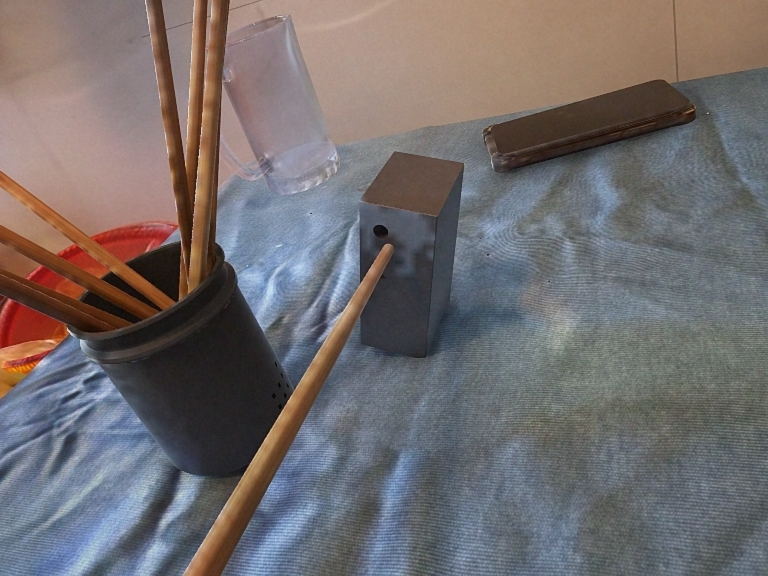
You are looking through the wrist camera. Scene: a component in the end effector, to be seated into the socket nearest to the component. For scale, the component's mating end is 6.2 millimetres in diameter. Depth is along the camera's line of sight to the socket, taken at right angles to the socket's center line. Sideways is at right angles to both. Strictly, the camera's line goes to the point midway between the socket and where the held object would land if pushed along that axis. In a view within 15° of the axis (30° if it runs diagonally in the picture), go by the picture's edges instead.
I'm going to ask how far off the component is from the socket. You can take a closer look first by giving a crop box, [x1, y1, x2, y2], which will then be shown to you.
[350, 190, 450, 290]
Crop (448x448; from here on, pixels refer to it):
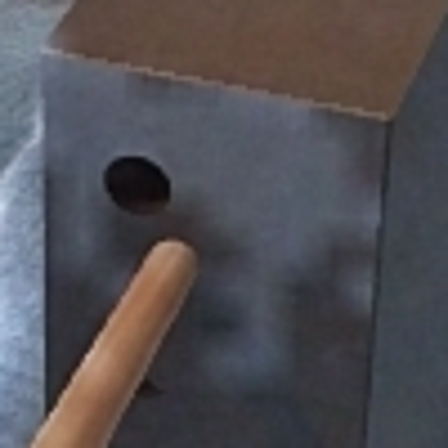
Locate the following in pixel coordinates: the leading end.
(176, 259)
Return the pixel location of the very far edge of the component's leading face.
(164, 278)
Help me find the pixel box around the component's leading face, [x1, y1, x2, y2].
[151, 235, 201, 282]
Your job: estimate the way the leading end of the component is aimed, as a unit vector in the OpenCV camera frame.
[0.23, -0.45, 0.86]
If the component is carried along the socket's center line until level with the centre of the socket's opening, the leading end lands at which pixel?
(183, 247)
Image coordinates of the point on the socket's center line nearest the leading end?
(130, 198)
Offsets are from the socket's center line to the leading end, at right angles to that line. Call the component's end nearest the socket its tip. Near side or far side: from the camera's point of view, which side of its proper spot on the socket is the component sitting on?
Far side
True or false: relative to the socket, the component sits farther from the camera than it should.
True
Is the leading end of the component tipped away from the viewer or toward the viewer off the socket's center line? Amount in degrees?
away, 12°
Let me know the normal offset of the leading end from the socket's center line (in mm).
9 mm
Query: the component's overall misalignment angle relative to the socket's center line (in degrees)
12°
